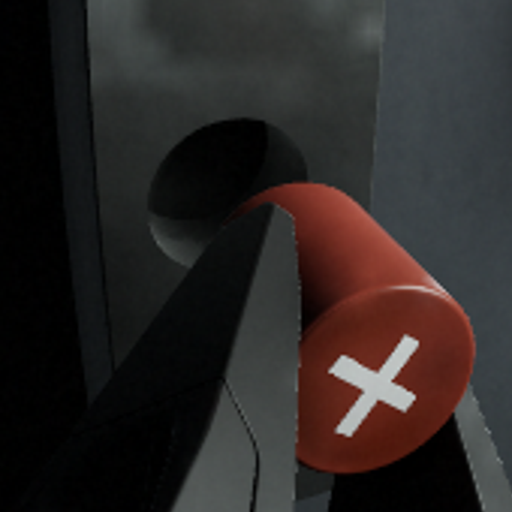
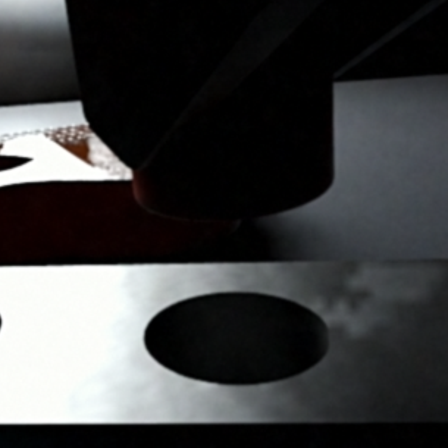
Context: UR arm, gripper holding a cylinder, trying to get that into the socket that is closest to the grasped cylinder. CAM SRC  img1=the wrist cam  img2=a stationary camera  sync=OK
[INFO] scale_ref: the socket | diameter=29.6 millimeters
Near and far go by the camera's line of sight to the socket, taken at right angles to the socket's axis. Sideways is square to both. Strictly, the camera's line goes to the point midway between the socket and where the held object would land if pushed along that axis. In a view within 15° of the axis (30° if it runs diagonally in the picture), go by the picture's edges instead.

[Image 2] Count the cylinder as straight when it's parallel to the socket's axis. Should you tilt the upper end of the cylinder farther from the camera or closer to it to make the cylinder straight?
farther

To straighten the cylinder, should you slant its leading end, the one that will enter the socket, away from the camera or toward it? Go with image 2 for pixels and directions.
toward

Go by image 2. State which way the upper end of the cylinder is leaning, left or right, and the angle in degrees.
Left, 4 degrees

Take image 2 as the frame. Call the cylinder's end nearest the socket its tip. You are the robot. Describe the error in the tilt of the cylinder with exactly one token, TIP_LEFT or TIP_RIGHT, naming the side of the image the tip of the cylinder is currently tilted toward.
TIP_RIGHT
